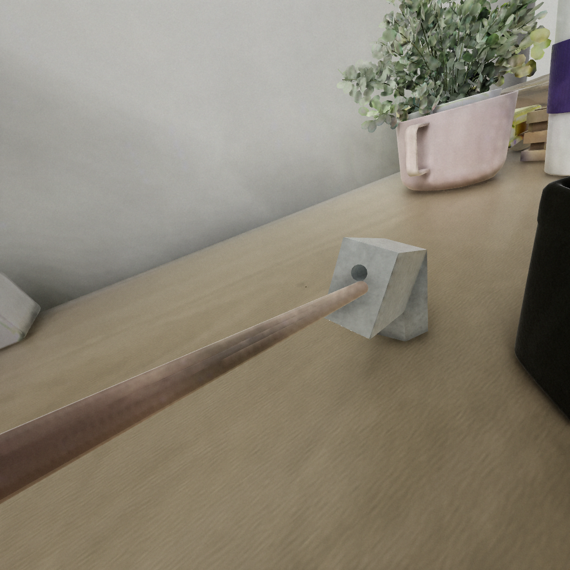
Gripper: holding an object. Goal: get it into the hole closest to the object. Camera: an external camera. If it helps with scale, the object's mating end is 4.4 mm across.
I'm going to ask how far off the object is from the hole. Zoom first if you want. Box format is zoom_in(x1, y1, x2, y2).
zoom_in(320, 240, 430, 350)
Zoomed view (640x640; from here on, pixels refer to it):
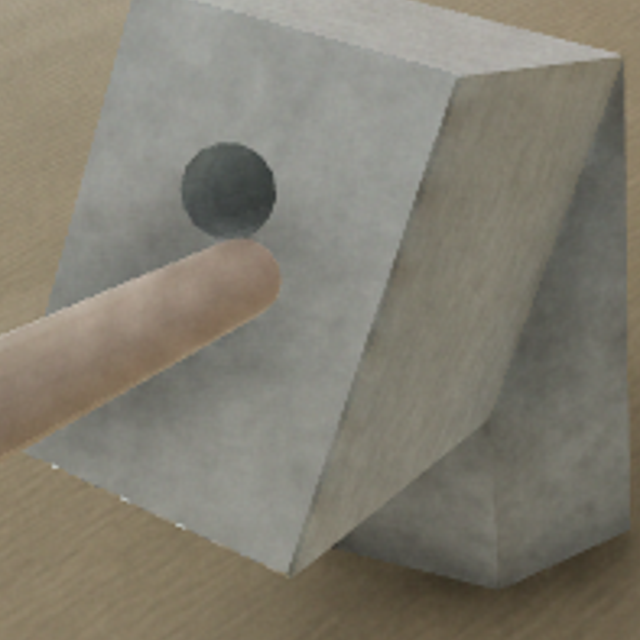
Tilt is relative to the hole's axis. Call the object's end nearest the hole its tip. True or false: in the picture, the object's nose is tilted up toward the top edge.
True
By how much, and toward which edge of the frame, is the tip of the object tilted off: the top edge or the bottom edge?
3° toward the top edge
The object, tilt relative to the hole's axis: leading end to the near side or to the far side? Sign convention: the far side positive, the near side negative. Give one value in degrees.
-3
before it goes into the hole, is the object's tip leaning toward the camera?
yes
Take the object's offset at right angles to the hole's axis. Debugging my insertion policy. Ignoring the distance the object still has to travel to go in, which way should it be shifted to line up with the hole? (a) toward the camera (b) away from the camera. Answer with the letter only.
b
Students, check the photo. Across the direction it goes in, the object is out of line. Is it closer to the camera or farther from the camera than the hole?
Closer
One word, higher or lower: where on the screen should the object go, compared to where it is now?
higher
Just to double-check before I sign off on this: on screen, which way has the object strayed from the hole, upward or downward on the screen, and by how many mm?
Downward, 4.5 mm
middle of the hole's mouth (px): (227, 191)
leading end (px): (248, 274)
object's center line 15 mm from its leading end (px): (107, 343)
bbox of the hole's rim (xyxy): [180, 142, 276, 239]
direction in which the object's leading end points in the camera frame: [0.61, -0.19, 0.77]
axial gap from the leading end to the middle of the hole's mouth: 8.4 mm
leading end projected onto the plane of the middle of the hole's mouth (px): (306, 253)
